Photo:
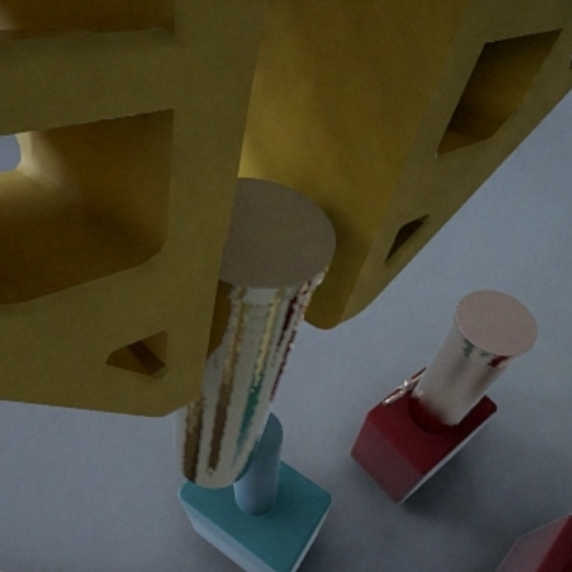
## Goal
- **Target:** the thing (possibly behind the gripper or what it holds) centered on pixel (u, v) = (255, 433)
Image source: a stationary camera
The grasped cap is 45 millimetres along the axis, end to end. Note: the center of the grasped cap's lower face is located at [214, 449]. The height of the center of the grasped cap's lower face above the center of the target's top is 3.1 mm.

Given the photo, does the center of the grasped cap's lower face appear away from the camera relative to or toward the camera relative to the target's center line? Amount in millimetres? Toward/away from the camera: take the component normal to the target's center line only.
3.0 mm toward
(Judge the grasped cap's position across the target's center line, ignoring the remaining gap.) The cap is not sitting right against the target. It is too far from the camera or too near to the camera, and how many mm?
Too near to the camera, by 3.0 mm.
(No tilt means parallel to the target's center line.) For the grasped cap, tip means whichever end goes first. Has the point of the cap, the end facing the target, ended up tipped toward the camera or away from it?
Toward the camera
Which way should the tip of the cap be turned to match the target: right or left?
Right
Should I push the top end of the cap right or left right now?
Left
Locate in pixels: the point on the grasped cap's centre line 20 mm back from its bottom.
[227, 379]
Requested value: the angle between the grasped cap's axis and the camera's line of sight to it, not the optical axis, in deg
25
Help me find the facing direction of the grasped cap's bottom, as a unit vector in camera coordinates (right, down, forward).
[-0.17, 0.63, 0.75]
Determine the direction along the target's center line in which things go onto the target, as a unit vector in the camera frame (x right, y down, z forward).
[-0.02, 0.56, 0.83]
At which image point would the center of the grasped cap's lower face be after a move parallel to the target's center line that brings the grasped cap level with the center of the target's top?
[215, 455]
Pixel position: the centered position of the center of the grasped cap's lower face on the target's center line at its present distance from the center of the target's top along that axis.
[254, 425]
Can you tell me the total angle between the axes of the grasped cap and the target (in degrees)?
10
